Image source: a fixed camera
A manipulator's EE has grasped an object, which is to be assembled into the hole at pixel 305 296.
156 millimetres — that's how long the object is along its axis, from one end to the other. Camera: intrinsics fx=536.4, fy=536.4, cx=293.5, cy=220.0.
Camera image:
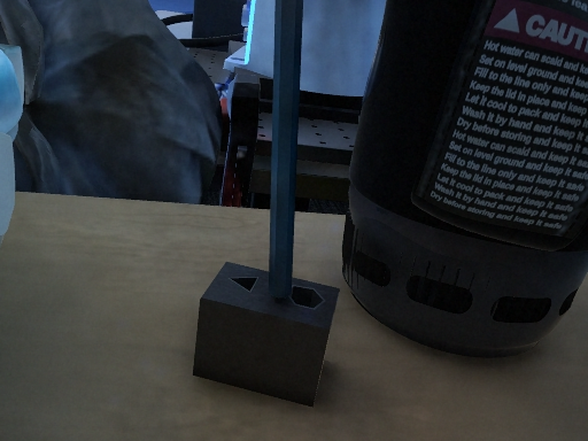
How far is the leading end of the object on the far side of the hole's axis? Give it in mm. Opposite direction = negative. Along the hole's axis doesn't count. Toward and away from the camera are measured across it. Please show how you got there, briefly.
Lower end at (279, 294), hole at (305, 296)
Gap along the axis ≈ 1.0 mm
Pushed straight in, it lands at (279, 297)
Its miss has a component of 5.2 px closer to the camera
Scale that way ≈ 1.75 px/mm
Offset = 5.2 / 1.75 = 3.0 mm
Answer: -3.0

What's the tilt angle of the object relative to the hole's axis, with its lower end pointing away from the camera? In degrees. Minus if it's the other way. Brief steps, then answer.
If it were straight, the object would be seen about 58° from end-on
It's seen about 67° from end-on
Its upper end leans 67 - 58 = 9° farther from the camera, so its lower end points closer to the camera
Answer: -9

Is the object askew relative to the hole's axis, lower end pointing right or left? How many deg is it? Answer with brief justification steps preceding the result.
Lower end at (279, 294)
50 mm back along its center line: (285, 127)
If it were straight, that would be at (306, 134)
The difference has a component of 23.8 px left
At about 3.68 px/mm, that's 23.8 / 3.68 = 6.5 mm
Its upper end leans asin(6.5 / 50) = 7° that way, so its lower end points right
Answer: right, 7°

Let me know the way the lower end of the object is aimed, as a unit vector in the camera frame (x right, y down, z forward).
[-0.04, 0.97, 0.25]
